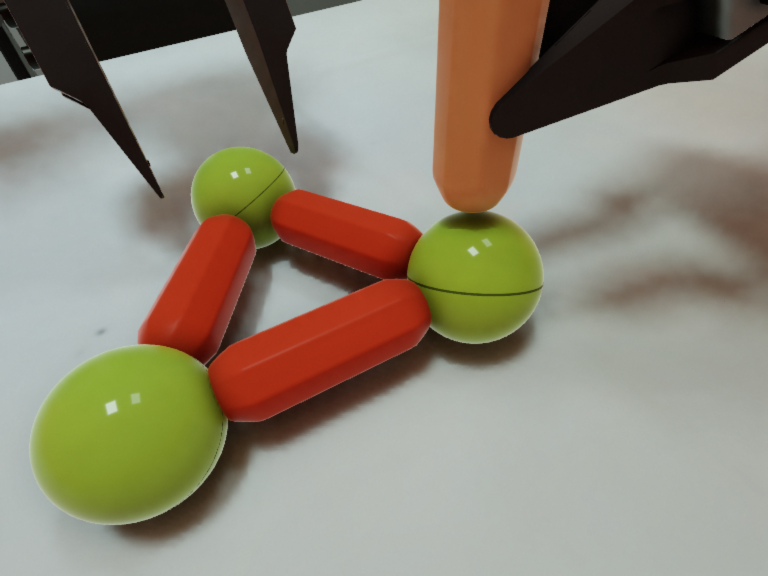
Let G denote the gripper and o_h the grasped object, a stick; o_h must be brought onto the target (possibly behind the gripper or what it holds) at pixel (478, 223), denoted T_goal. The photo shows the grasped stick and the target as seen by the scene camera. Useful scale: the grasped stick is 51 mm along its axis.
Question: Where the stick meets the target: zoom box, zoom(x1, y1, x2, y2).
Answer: zoom(270, 0, 670, 400)
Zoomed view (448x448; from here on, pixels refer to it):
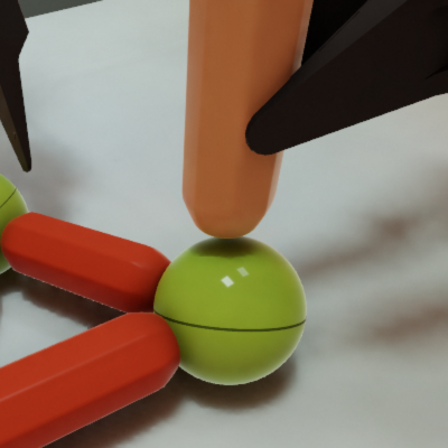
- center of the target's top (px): [233, 250]
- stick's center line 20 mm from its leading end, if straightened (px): [232, 130]
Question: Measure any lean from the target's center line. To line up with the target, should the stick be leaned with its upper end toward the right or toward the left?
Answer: Its upper end should be leaned toward the left.
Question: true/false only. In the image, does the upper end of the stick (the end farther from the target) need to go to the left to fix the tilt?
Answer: true
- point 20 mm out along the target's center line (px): [243, 159]
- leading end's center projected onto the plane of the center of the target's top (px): [223, 233]
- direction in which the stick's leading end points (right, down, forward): [0.04, 0.72, 0.70]
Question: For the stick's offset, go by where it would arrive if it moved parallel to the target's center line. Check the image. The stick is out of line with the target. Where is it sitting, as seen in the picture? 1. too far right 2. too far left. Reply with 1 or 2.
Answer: 2
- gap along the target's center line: 0.0027 m
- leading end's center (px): [224, 222]
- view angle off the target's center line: 53°
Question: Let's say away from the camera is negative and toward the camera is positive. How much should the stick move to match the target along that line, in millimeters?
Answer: +6.0 mm
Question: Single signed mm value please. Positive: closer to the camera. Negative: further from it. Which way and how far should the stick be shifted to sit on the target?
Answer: 6.0
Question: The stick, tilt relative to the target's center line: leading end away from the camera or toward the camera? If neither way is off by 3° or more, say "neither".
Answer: neither
